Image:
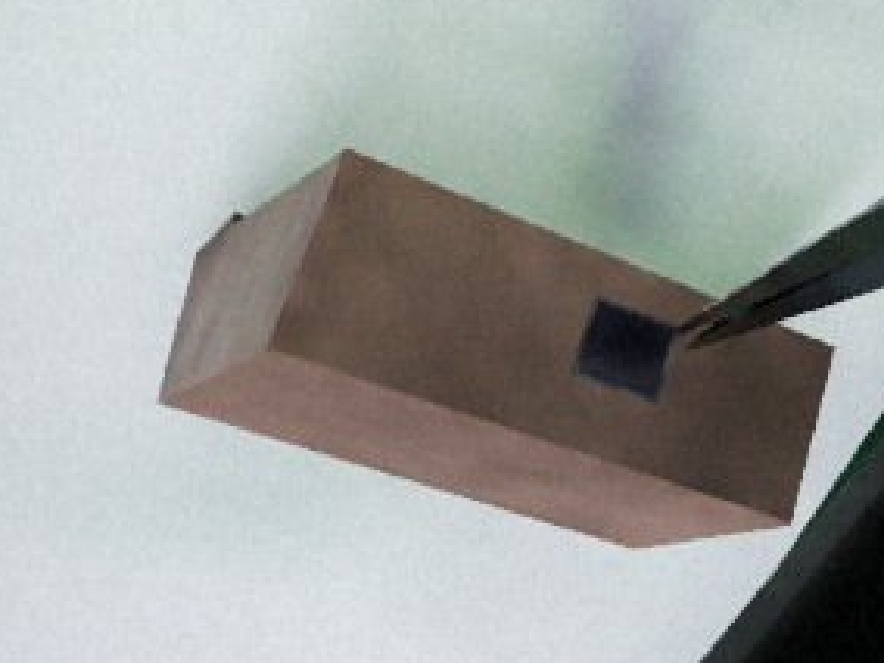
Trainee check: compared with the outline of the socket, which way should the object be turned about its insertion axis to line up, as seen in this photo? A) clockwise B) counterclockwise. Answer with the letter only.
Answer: B

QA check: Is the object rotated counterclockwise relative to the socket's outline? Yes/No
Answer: No

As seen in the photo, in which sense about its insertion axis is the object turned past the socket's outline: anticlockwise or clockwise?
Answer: clockwise

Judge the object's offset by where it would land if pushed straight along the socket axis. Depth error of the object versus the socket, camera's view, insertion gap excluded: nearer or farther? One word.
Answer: nearer

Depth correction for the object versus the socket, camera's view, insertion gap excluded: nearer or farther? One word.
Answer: farther

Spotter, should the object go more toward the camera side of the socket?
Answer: No

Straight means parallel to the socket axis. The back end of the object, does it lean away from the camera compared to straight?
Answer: Yes

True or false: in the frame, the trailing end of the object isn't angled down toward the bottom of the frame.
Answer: True

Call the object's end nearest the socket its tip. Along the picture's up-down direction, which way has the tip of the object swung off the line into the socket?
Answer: Downward

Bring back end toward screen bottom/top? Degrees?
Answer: Toward screen bottom, 4°
